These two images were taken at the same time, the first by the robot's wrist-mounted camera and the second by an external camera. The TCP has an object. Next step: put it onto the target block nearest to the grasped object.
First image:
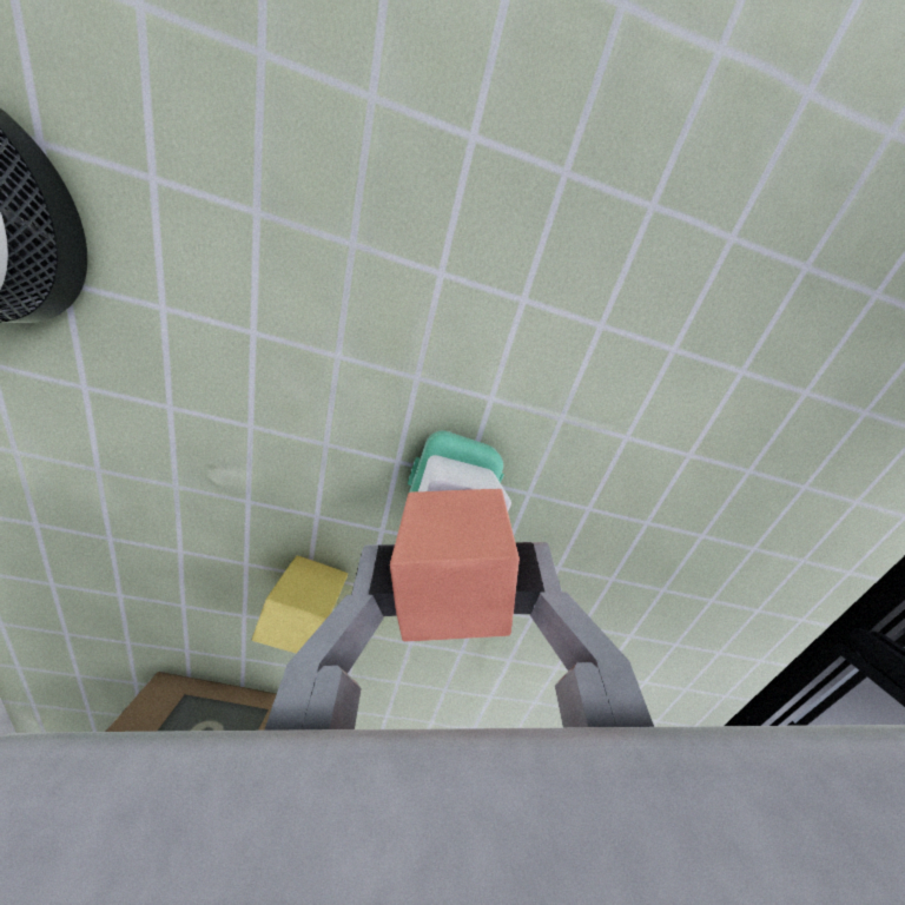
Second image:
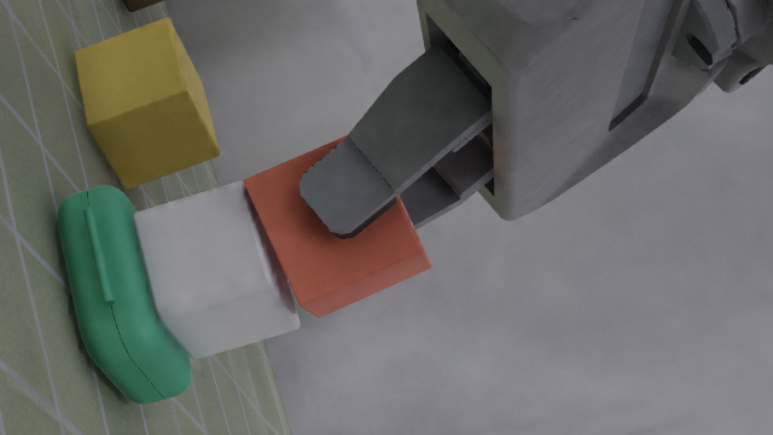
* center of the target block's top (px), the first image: (460,523)
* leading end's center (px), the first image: (456,526)
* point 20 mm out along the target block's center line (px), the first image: (463,559)
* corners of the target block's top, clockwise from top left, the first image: (431,477), (514,499), (486,563), (410,545)
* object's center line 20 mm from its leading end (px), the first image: (457,567)
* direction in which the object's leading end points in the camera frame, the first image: [-0.01, -0.46, 0.89]
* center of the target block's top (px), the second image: (272,253)
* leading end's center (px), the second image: (280,252)
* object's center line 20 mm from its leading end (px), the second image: (350,219)
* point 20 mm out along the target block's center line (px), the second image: (345,227)
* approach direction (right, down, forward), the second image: [-0.94, 0.34, 0.03]
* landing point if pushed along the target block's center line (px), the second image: (273,254)
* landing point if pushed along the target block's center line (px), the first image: (456,523)
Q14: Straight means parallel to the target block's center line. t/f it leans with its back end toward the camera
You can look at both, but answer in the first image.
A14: false
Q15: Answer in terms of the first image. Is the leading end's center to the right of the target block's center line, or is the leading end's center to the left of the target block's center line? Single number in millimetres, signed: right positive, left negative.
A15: -2
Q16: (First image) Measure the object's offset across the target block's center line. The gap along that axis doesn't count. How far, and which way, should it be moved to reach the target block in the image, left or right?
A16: 2 mm right
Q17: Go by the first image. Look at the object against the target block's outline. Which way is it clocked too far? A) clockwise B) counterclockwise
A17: B
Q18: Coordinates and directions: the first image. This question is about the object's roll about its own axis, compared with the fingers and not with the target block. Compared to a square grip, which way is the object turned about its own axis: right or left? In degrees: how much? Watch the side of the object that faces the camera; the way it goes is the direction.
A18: 0°
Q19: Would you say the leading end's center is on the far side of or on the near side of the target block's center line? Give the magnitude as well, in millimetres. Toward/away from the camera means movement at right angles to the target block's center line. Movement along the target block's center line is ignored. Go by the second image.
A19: 2 mm to the far side
